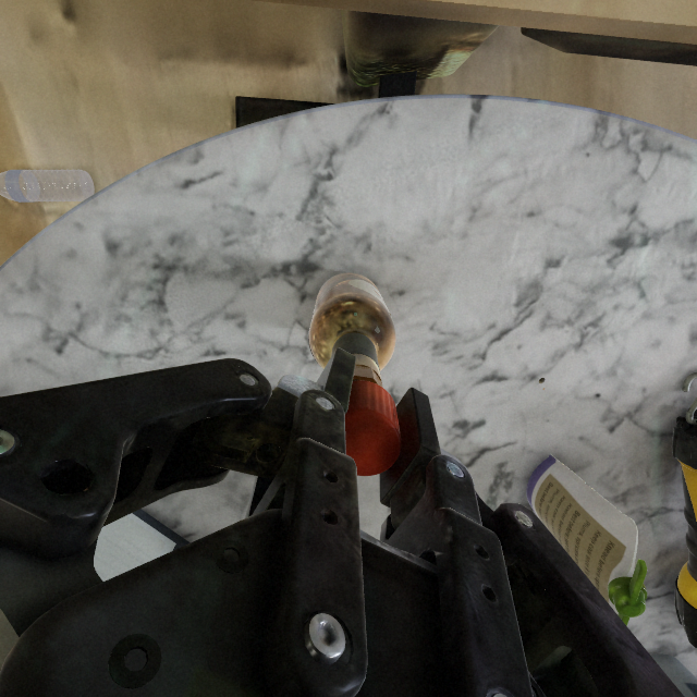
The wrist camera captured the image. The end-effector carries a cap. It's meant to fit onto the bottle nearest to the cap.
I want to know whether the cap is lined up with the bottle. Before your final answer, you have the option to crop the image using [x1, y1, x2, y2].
[260, 310, 420, 470]
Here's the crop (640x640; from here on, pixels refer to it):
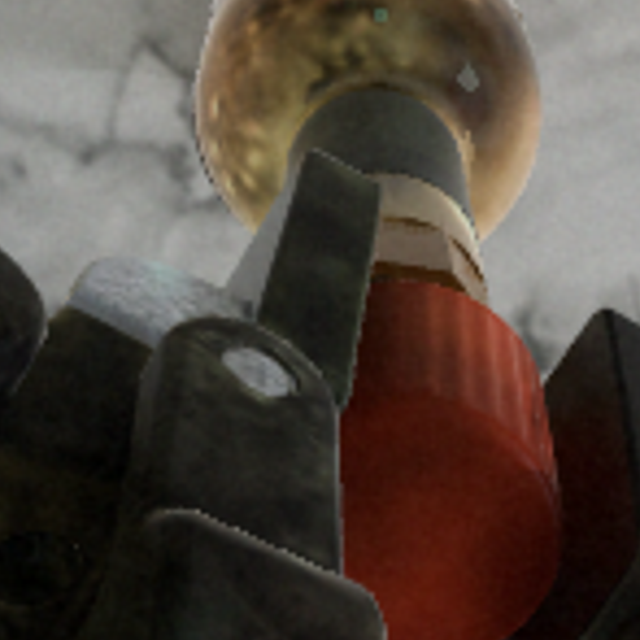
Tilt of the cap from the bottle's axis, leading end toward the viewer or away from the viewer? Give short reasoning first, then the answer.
If it were straight, the cap would be seen about 25° from end-on
It's seen about 31° from end-on
Its tail end leans 31 - 25 = 6° away from the viewer, so its leading end points toward the viewer
=> Toward
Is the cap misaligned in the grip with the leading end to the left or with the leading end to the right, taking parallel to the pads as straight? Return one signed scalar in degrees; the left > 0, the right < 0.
1
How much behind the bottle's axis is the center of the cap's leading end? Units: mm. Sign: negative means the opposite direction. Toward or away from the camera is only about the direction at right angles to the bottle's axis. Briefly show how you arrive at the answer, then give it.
Leading end at (407, 404), bottle at (395, 352)
Gap along the axis ≈ 19.2 mm
Pushed straight on, it lands at (397, 316)
Its miss has a component of 35.0 px toward the viewer
Scale that way ≈ 10.0 px/mm
Offset = 35.0 / 10.0 = 3.5 mm
=> -3.5
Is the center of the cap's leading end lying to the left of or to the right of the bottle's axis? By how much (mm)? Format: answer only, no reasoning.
Right, 0.5 mm
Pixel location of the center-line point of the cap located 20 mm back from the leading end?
(399, 548)
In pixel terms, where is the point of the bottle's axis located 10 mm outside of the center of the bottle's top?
(400, 397)
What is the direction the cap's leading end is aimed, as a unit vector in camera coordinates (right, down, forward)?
[0.06, -0.39, 0.92]
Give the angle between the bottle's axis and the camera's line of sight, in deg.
23°
